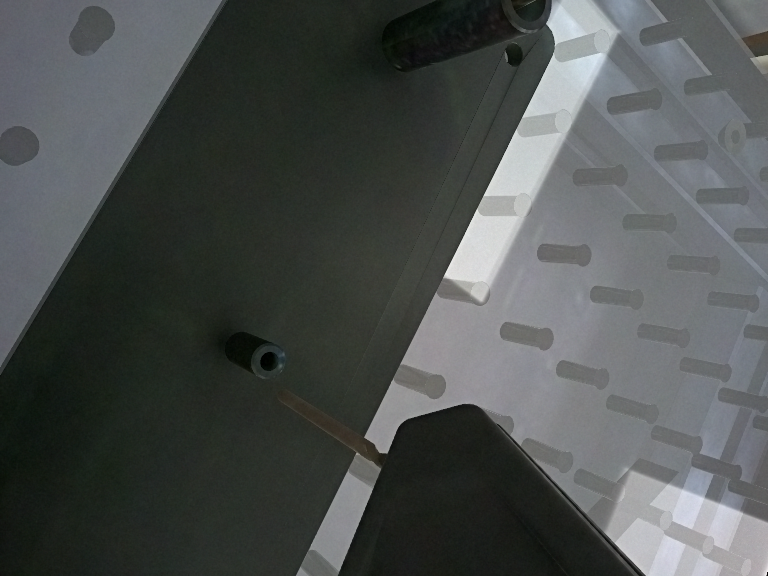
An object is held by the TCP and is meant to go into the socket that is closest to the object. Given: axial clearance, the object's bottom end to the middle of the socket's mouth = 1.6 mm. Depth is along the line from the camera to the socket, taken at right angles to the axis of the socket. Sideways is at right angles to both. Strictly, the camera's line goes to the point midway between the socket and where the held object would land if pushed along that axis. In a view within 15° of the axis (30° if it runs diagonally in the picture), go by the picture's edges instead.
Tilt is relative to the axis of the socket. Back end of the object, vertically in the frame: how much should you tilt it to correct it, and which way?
2°, up
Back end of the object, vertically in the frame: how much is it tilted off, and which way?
2°, down
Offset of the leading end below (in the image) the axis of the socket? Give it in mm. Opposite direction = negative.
+4
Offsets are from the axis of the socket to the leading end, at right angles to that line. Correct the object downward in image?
No
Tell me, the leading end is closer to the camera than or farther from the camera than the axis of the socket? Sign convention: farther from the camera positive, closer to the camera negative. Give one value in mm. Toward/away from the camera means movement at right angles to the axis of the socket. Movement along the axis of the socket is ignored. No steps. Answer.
+5
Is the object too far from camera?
Yes
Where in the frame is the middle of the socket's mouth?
(269, 361)
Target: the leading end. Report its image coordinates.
(282, 395)
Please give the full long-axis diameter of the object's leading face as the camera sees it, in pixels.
13
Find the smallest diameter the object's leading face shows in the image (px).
12
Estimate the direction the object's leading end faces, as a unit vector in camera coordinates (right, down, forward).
[-0.51, -0.12, 0.85]
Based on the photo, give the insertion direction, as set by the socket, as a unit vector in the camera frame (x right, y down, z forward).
[-0.51, -0.09, 0.86]
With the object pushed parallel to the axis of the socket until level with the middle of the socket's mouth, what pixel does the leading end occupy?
(279, 393)
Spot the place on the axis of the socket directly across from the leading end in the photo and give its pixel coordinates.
(272, 363)
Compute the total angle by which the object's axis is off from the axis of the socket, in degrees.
2
